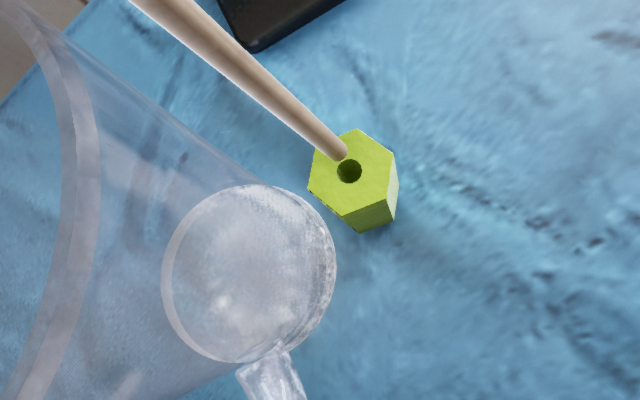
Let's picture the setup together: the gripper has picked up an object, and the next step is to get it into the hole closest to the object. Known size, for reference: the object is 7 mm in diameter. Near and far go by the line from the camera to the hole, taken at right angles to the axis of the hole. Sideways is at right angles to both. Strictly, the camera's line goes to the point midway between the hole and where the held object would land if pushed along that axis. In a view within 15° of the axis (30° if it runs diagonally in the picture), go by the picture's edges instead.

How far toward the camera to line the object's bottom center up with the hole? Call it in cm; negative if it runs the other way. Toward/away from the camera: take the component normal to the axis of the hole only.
0.42
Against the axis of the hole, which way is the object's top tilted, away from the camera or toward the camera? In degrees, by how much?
away, 5 degrees
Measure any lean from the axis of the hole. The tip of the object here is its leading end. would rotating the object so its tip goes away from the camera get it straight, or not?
yes
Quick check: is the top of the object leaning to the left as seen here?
Yes.
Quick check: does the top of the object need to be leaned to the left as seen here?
No.
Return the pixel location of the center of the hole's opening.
(349, 171)
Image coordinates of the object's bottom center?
(338, 152)
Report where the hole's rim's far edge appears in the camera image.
(343, 160)
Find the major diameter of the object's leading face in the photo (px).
21 px
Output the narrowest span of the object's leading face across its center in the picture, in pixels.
18 px
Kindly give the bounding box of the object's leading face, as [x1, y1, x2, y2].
[329, 142, 348, 162]
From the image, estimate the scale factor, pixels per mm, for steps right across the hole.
2.8
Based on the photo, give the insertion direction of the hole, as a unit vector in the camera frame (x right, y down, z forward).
[0.23, 0.21, 0.95]
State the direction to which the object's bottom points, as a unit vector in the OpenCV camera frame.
[0.40, 0.20, 0.89]
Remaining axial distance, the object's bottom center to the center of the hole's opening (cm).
1.04 cm
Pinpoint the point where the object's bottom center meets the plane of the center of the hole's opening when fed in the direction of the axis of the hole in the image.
(344, 161)
